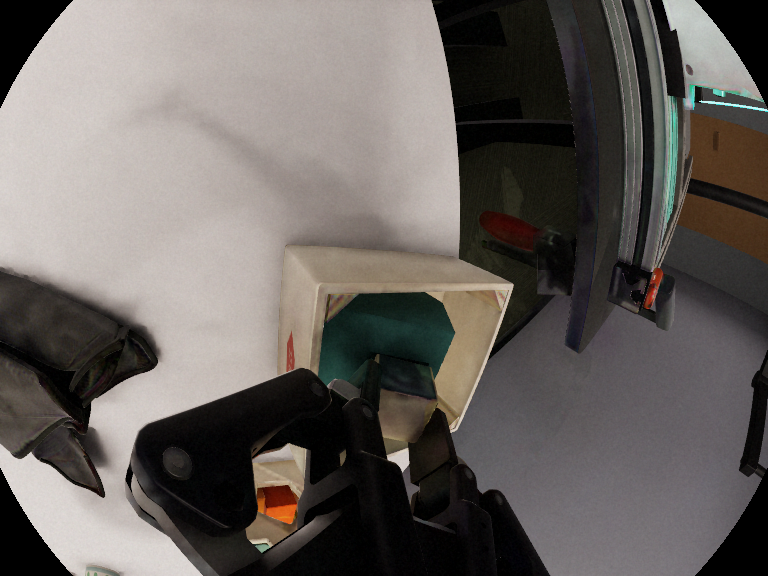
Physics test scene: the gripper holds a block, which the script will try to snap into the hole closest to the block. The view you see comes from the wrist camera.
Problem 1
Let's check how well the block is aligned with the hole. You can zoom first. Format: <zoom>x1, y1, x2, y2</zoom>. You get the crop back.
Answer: <zoom>310, 290, 450, 430</zoom>
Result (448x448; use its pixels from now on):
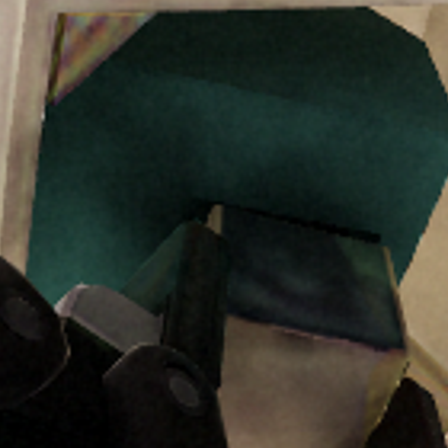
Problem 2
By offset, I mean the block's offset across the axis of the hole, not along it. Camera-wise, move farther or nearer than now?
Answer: Farther
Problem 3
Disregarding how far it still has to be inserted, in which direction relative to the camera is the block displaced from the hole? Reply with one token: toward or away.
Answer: toward
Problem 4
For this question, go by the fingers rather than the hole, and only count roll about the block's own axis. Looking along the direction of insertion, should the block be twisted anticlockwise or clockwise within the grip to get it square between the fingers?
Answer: clockwise
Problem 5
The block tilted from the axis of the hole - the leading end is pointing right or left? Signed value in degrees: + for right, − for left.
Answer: +1
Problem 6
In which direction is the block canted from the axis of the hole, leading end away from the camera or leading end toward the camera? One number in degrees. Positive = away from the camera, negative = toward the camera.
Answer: +5
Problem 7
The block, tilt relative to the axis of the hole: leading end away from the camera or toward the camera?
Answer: Away
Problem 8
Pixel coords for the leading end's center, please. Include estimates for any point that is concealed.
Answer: (275, 296)
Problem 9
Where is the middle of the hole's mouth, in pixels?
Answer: (260, 290)
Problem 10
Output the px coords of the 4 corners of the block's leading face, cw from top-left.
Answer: (213, 201), (390, 245), (329, 378), (166, 340)
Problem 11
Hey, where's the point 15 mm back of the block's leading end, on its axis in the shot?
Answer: (277, 354)
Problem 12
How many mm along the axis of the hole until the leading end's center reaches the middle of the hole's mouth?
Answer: 4.2 mm
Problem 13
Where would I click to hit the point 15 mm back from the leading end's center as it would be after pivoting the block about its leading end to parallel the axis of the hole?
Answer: (278, 360)
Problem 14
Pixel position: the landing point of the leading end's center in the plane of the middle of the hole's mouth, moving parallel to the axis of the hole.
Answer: (274, 279)
